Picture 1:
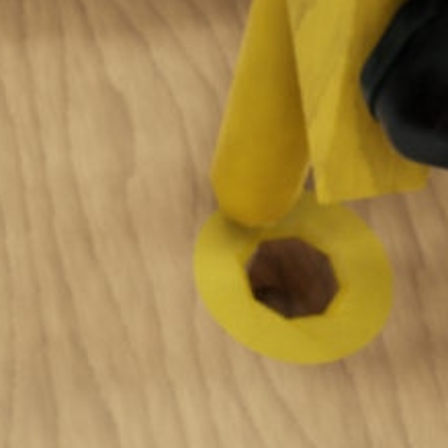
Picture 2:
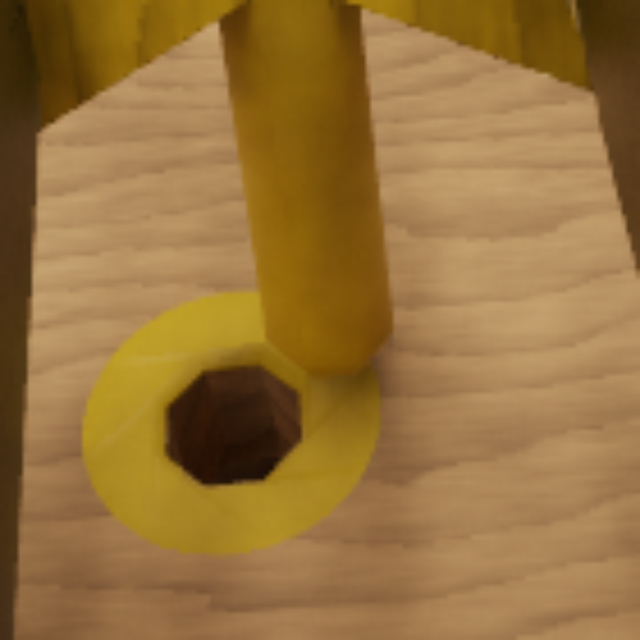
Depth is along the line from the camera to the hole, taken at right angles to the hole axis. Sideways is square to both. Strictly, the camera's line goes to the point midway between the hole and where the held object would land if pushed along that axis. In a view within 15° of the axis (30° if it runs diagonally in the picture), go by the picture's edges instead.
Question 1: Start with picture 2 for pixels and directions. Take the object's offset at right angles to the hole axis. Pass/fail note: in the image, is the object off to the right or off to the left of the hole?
Off to the right
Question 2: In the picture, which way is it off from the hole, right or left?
right
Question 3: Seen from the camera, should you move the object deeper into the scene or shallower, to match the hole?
Shallower
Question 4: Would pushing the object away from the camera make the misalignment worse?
Yes
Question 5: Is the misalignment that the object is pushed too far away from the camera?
Yes
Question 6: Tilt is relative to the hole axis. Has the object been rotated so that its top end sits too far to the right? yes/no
yes
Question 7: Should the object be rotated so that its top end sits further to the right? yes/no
no
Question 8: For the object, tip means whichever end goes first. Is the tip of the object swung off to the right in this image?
No.
